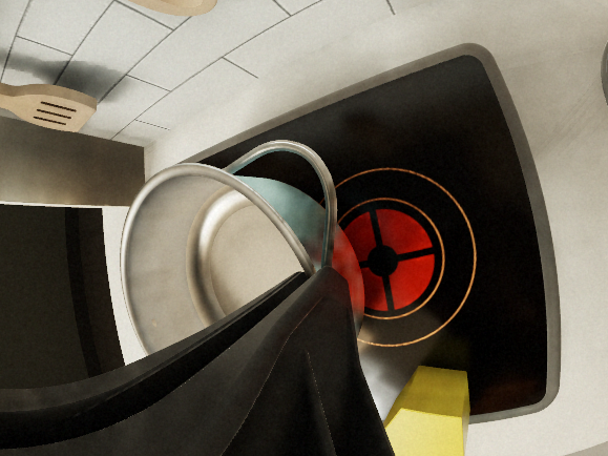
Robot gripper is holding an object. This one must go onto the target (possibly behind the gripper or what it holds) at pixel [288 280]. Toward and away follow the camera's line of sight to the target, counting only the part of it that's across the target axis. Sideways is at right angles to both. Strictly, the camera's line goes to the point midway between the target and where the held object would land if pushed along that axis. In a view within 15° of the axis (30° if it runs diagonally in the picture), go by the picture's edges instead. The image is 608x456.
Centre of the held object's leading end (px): [267, 283]
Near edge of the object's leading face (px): [349, 256]
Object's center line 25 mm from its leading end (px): [236, 297]
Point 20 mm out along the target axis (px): [267, 286]
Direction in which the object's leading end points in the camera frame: [0.50, 0.02, 0.87]
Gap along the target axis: 17 mm
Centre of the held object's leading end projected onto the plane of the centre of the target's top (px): [285, 277]
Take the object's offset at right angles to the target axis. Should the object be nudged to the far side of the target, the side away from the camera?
No
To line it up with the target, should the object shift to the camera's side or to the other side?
the camera's side
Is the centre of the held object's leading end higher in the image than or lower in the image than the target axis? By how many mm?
2 mm higher
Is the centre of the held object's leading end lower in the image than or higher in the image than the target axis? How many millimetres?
2 mm higher
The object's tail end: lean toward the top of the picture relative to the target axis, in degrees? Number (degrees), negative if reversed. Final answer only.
-6
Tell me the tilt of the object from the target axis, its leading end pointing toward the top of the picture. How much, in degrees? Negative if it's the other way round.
6
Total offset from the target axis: 2 mm
